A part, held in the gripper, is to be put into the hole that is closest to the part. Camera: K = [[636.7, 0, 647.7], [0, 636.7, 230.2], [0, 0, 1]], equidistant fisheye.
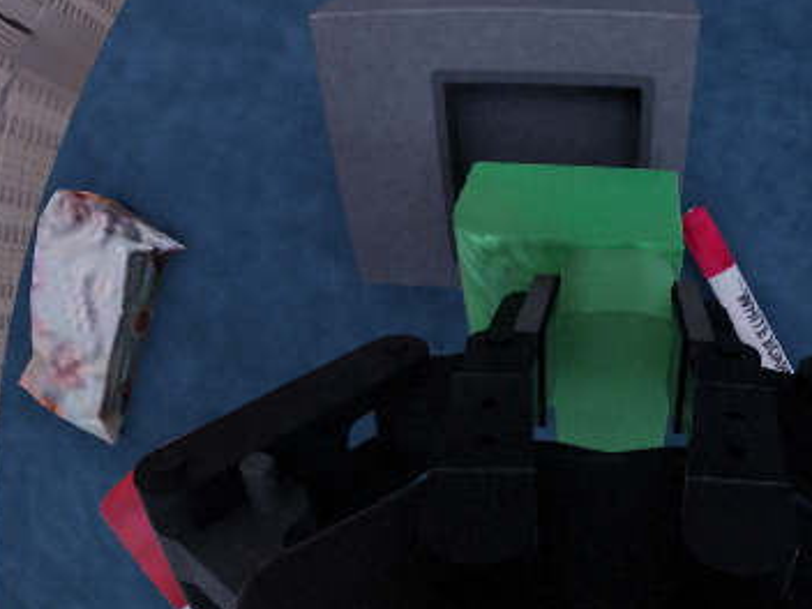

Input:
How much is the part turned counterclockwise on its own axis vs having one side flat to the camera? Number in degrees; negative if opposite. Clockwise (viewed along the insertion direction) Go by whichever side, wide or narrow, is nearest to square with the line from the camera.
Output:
6.0

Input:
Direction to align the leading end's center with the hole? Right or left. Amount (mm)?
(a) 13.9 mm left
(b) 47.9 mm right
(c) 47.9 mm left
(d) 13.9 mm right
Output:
a

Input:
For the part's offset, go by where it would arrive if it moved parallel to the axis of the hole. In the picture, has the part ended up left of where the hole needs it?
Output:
No

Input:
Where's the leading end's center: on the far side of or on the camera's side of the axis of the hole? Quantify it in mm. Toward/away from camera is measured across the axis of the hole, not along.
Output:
far side, 12.2 mm

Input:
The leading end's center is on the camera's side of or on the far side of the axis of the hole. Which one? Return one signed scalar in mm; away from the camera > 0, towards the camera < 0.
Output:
12.2
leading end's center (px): (573, 252)
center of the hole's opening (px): (542, 177)
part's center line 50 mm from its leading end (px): (559, 370)
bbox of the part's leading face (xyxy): [472, 159, 677, 329]
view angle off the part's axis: 37.9°
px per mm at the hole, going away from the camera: 2.6
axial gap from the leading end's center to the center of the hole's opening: 21.8 mm
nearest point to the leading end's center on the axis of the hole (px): (534, 214)
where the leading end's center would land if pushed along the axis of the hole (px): (578, 213)
